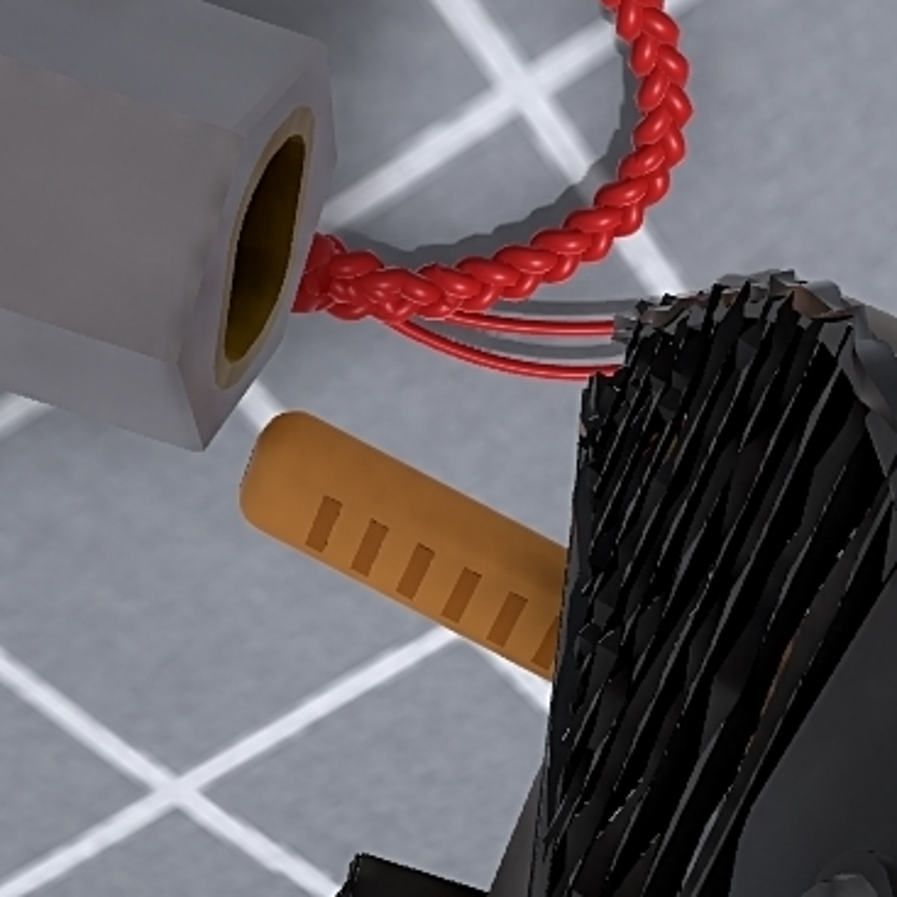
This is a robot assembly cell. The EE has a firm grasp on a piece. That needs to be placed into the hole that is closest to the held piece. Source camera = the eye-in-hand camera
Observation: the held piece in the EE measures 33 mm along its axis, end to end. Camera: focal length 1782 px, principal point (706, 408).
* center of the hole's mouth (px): (264, 251)
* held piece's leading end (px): (253, 456)
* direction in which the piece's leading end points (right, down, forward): [-0.88, -0.47, -0.04]
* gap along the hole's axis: 2 mm
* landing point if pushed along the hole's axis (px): (212, 442)
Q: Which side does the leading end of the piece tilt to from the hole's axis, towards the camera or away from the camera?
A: towards
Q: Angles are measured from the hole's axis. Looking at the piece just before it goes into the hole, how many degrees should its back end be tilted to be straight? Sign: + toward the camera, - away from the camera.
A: +2°
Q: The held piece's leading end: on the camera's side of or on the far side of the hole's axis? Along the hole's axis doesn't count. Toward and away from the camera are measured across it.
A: far side
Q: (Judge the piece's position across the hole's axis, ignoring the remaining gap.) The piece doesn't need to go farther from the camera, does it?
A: No, it doesn't.
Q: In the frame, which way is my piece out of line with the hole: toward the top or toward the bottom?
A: bottom
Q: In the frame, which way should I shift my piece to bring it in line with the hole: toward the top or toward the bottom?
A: top
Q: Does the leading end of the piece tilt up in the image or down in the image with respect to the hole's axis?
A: up
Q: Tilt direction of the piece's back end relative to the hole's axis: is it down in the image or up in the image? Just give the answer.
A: down
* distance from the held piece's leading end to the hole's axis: 10 mm
